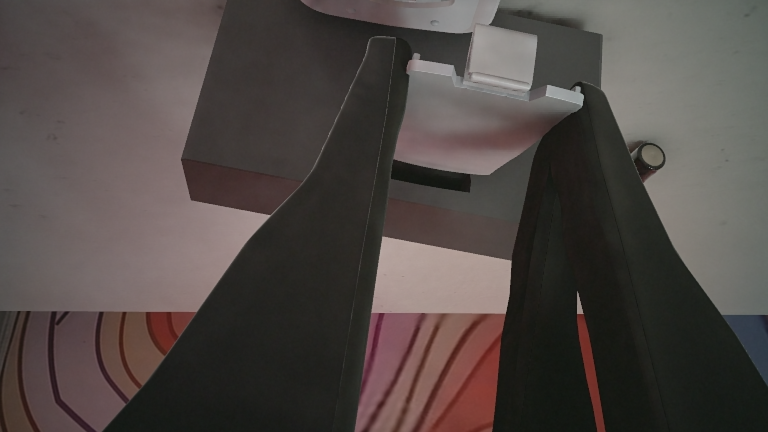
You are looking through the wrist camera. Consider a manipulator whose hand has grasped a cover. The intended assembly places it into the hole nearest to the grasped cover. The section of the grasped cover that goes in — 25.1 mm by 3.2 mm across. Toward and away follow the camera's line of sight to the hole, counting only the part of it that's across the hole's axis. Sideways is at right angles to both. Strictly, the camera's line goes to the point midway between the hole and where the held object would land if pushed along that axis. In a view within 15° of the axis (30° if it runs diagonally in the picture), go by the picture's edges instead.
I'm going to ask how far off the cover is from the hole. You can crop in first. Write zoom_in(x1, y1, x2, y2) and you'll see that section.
zoom_in(240, 0, 610, 370)
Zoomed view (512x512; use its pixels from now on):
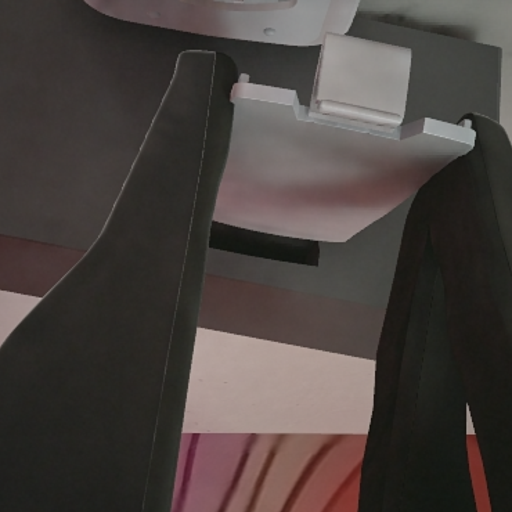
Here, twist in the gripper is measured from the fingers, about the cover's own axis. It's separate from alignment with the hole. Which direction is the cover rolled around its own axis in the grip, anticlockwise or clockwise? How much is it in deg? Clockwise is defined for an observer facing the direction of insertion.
1.1° anticlockwise
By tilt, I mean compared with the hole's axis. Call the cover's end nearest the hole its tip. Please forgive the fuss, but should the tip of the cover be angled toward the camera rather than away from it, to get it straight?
Yes
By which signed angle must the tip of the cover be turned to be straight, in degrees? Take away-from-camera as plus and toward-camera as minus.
-15.8°
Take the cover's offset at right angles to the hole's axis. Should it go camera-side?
No.
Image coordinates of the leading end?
(263, 224)
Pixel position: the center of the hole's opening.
(237, 237)
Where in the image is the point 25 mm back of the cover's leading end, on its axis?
(292, 189)
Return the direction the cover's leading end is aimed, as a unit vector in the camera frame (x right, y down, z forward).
[-0.09, 0.12, 0.99]
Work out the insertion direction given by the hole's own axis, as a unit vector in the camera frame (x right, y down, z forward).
[-0.13, 0.39, 0.91]
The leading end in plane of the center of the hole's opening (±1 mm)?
no
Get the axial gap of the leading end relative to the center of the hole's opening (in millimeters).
8.7
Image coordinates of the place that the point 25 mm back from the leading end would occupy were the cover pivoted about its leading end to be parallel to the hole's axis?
(298, 141)
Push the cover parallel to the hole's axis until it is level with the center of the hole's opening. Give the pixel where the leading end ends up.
(253, 248)
